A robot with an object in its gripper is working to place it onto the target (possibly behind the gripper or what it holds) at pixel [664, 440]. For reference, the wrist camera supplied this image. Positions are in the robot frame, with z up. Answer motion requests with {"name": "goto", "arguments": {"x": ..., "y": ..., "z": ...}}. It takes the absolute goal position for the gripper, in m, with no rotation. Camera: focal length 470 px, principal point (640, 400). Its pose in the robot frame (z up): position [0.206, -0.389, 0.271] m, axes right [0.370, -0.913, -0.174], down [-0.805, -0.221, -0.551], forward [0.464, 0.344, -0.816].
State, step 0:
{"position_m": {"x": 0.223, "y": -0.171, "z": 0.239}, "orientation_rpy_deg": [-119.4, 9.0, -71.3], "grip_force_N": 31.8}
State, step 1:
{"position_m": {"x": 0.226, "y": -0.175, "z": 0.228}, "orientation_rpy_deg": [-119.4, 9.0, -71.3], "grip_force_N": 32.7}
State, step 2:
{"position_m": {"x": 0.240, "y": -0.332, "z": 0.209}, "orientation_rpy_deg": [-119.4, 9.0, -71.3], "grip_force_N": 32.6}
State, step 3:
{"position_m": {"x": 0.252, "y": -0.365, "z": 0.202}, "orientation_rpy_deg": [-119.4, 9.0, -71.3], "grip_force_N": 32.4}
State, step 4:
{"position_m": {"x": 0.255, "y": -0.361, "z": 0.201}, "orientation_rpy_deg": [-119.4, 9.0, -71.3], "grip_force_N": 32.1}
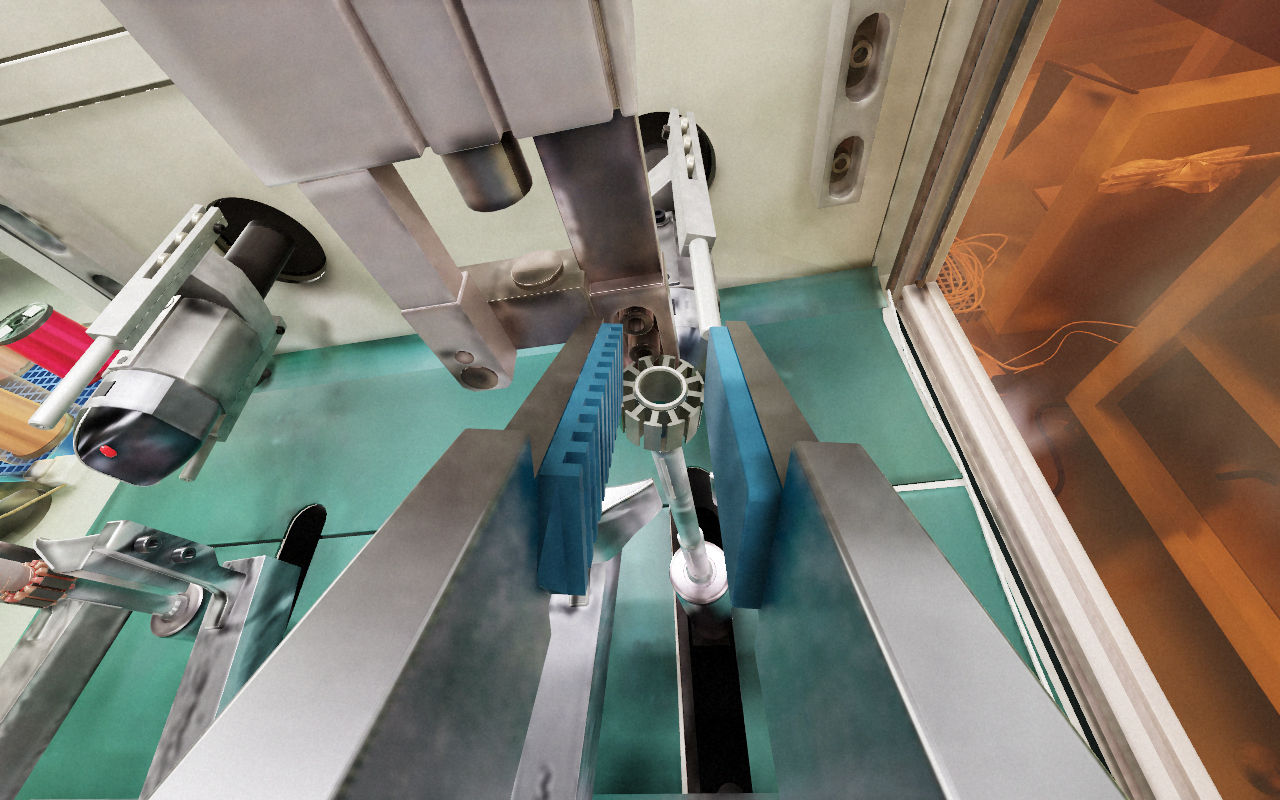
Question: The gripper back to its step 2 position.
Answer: {"name": "goto", "arguments": {"x": 0.240, "y": -0.332, "z": 0.209}}
